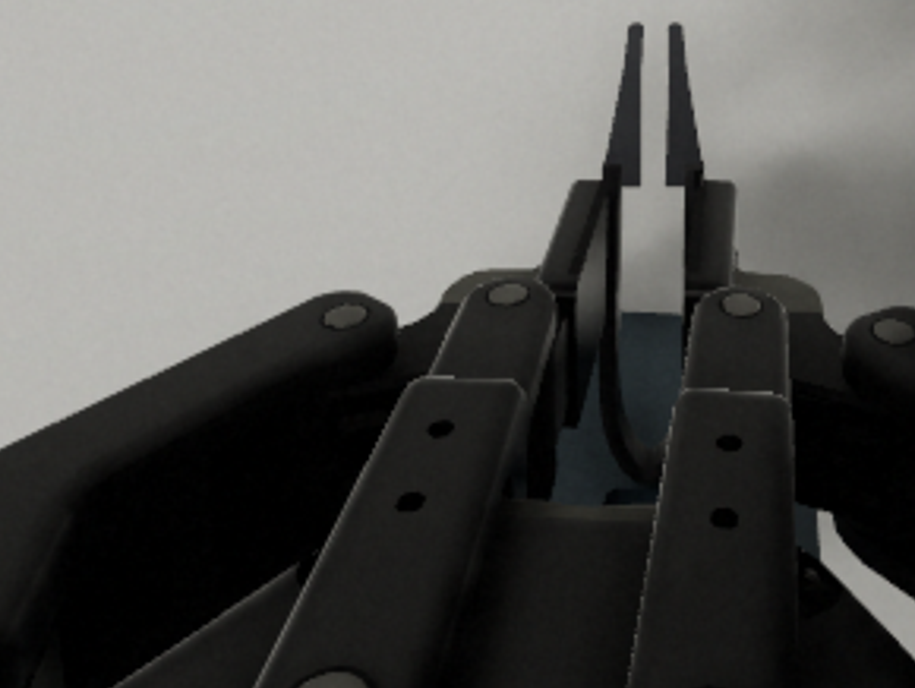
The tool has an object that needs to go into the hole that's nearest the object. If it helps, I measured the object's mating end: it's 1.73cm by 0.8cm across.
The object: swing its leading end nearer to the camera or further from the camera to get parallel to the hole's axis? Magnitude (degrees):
further, 14 degrees
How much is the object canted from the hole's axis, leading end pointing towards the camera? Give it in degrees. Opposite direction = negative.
14
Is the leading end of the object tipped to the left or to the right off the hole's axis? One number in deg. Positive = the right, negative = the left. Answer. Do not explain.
0
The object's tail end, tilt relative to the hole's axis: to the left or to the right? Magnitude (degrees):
0 degrees
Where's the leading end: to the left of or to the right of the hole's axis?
left
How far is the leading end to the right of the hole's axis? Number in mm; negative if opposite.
-3.3
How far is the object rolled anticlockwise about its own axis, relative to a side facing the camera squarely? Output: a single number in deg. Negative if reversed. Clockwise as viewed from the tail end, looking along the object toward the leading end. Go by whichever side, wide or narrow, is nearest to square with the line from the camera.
-4
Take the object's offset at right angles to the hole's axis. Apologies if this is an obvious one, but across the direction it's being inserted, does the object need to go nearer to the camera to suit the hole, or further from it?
nearer
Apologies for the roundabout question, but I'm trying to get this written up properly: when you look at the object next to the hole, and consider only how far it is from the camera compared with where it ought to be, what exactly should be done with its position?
Move it closer to the camera
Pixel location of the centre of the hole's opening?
x=667, y=524
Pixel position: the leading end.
x=648, y=474
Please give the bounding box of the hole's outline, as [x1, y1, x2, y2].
[592, 487, 736, 564]
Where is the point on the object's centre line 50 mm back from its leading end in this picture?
x=653, y=182
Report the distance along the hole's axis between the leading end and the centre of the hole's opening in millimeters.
2.6 mm
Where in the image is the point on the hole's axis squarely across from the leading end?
x=667, y=510
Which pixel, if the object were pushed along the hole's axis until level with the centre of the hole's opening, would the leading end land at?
x=648, y=486
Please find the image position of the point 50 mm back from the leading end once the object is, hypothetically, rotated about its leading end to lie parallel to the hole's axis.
x=653, y=211
